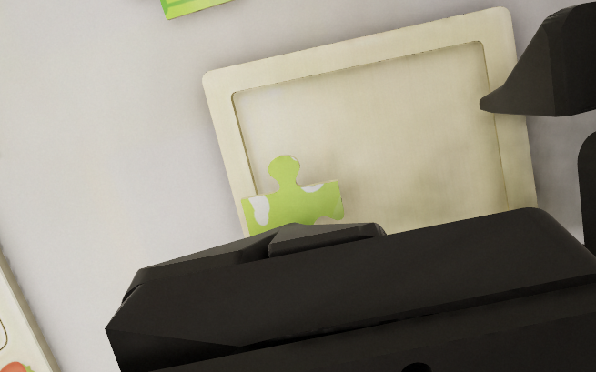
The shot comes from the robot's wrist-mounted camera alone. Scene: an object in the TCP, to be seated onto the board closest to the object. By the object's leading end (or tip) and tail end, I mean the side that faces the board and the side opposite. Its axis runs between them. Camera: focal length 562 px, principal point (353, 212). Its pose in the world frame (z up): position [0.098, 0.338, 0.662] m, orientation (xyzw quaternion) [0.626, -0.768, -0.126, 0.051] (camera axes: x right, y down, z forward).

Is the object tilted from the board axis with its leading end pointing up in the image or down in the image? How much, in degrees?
2° up
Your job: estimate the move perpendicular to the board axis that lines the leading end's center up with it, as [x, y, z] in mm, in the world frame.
[1.3, -23.6, 0.0]
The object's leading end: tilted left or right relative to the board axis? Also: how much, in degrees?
7° left
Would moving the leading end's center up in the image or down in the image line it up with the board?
Up
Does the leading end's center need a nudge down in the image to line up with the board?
No
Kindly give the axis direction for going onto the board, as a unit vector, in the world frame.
[0.00, 0.00, -1.00]
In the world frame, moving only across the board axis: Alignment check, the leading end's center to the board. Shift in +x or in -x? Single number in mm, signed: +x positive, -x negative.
1.3
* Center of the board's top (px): (379, 189)
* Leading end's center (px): (300, 233)
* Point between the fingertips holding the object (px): (295, 243)
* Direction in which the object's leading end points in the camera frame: [-0.04, -0.29, 0.96]
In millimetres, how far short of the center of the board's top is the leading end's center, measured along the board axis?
Unclear when looking along the axis: about 31 to 53 mm. A side view would help.
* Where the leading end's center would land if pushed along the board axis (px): (317, 204)
